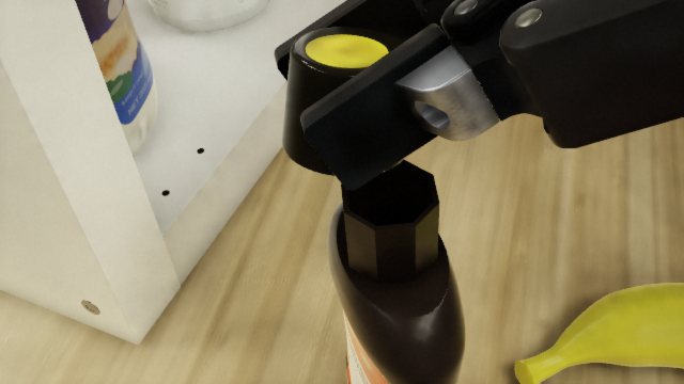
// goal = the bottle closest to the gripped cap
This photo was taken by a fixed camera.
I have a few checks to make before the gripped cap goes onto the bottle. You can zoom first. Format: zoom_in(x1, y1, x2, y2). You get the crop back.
zoom_in(200, 0, 510, 310)
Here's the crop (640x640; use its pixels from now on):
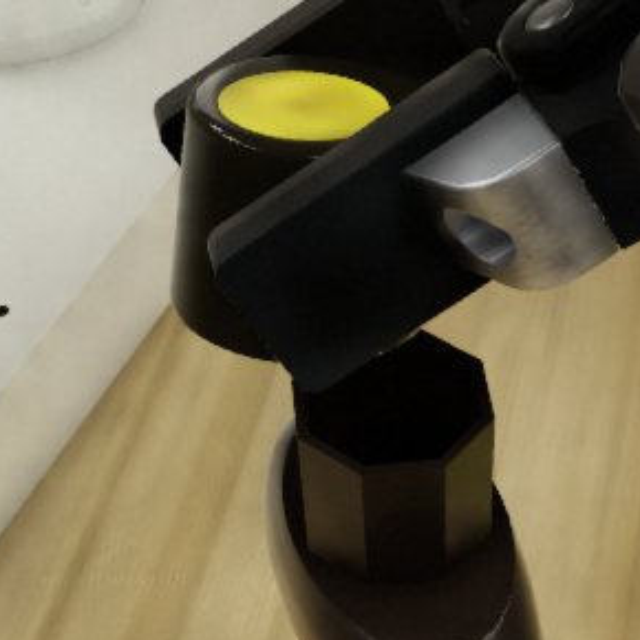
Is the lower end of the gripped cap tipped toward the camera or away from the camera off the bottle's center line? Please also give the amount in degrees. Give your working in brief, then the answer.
If it were straight, the gripped cap would be seen about 48° from end-on
It's seen about 60° from end-on
Its rear end leans 60 - 48 = 12° away from the camera, so its lower end points toward the camera
=> 12 degrees toward
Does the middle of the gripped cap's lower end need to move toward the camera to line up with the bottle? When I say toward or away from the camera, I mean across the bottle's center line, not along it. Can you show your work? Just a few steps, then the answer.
Lower end at x=299, y=297, bottle at x=391, y=398
Gap along the axis ≈ 12.2 mm
Pushed straight on, it lands at x=305, y=366
Its miss has a component of 37.2 px away from the camera
Scale that way ≈ 5.6 px/mm
Offset = 37.2 / 5.6 = 6.6 mm
=> Yes
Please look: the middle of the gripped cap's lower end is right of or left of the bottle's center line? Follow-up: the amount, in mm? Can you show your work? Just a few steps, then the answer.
Lower end at x=299, y=297, bottle at x=391, y=398
Gap along the axis ≈ 12.2 mm
Pushed straight on, it lands at x=305, y=366
Its miss has a component of 83.9 px left
Scale that way ≈ 7.86 px/mm
Offset = 83.9 / 7.86 = 10.7 mm
=> 10.7 mm left
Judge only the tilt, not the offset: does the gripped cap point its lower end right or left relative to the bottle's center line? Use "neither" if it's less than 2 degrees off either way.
Left
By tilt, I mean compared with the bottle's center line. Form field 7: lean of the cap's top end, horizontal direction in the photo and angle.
Right, 7°
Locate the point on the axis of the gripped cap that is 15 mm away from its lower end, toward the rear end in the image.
x=306, y=187
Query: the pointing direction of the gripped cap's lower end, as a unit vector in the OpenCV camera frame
[-0.05, 0.83, 0.55]
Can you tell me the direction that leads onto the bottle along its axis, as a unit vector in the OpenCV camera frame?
[0.07, 0.69, 0.72]
